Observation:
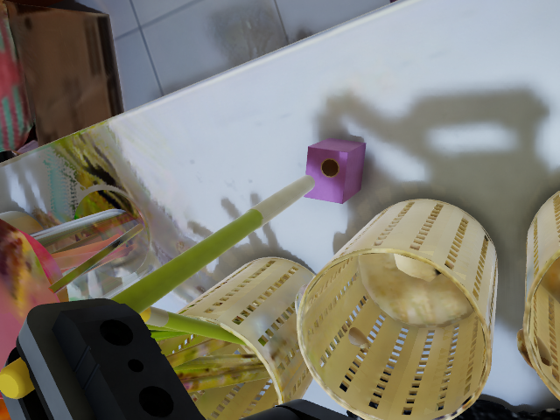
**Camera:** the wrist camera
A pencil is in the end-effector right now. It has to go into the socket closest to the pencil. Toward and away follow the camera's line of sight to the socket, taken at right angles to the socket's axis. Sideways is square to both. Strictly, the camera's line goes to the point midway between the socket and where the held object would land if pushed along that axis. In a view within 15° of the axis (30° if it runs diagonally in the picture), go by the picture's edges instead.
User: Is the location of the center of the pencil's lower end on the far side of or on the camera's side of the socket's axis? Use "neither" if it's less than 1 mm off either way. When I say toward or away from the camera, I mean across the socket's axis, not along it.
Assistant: camera's side
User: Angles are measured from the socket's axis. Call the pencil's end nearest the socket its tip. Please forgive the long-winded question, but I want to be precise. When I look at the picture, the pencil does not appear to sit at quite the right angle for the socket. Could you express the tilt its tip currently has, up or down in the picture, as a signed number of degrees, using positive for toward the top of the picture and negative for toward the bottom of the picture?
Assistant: +1.9°
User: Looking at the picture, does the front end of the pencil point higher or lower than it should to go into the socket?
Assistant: higher
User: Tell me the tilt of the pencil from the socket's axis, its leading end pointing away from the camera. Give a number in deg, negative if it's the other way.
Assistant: +0.7
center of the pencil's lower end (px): (308, 182)
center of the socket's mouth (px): (330, 167)
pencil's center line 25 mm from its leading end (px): (289, 194)
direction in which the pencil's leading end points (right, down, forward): [0.36, -0.26, 0.90]
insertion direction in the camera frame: [0.38, -0.23, 0.89]
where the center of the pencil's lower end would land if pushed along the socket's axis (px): (338, 165)
